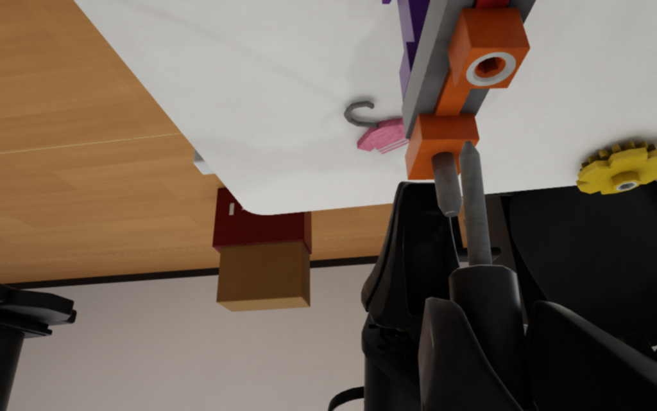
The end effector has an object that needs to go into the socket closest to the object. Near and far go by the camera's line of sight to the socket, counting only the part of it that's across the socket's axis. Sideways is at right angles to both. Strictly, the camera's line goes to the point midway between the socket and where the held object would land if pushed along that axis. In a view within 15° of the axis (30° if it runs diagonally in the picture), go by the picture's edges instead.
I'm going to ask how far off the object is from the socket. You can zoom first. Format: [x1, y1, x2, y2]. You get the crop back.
[310, 30, 540, 260]
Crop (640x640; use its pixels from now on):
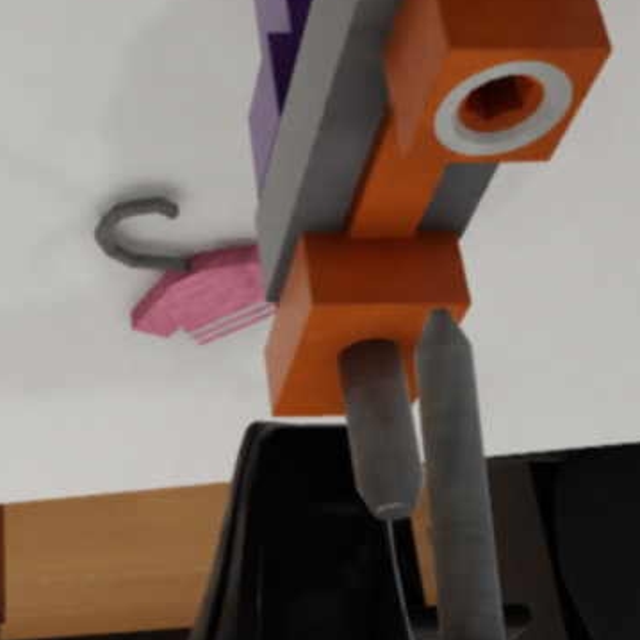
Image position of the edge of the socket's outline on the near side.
[497, 80]
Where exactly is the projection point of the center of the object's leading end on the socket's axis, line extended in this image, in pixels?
[544, 281]
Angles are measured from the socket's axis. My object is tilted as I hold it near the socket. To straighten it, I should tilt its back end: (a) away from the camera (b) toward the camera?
b
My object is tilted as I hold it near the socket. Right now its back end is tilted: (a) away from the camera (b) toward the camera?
a
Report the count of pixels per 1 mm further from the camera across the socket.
5.7
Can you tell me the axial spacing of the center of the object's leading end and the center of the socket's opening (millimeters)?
24 mm
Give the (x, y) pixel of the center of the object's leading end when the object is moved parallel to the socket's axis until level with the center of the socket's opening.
[405, 143]
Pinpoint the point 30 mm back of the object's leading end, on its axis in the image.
[465, 572]
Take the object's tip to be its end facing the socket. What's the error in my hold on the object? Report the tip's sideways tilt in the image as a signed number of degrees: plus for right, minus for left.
4.7°
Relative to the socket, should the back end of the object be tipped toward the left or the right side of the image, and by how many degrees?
Toward the right side, 4.7 degrees
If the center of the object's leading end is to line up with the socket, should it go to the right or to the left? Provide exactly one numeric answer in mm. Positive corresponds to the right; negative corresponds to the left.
+11
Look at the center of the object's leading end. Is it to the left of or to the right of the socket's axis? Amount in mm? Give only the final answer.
left, 11 mm
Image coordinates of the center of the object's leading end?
[438, 310]
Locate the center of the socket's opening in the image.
[502, 110]
